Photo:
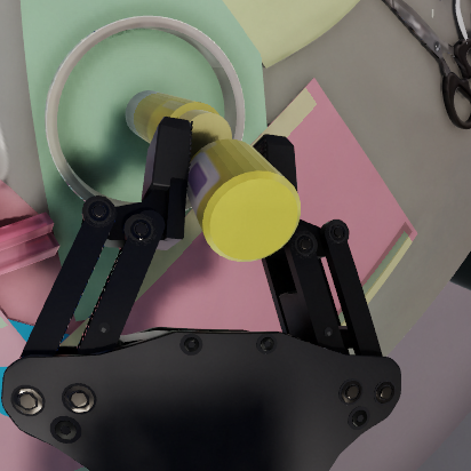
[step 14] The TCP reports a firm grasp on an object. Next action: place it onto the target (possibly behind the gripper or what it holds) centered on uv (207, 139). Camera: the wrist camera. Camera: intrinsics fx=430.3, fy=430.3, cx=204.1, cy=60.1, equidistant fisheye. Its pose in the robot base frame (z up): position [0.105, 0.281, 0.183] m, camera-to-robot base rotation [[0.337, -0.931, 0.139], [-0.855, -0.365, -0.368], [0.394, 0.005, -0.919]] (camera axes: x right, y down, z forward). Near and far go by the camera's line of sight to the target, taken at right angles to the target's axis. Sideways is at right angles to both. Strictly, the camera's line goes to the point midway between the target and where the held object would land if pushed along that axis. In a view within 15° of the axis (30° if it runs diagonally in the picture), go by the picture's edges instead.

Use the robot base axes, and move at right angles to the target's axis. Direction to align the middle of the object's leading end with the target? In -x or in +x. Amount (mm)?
7.0 mm +x

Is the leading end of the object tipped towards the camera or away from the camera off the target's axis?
away

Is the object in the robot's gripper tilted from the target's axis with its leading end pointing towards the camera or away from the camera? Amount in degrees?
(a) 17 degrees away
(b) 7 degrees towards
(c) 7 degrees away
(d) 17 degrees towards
c

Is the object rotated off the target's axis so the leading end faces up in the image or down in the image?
up

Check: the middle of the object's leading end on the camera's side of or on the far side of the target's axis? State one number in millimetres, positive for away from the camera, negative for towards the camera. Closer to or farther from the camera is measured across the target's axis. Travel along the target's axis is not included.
-1.4

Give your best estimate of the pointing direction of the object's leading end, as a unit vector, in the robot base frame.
[0.16, -0.15, -0.97]

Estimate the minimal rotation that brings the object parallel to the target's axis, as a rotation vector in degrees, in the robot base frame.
[9, 9, 0]
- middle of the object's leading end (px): (225, 178)
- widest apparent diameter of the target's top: 54 px
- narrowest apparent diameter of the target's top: 48 px
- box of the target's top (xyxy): [182, 112, 232, 166]
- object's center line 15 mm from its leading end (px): (242, 202)
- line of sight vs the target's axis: 26 degrees
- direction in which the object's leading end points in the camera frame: [-0.20, -0.10, 0.97]
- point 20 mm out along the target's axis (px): (239, 153)

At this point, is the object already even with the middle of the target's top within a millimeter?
no
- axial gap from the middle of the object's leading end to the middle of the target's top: 22.2 mm
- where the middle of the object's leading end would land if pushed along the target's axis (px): (192, 159)
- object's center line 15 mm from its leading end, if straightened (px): (255, 195)
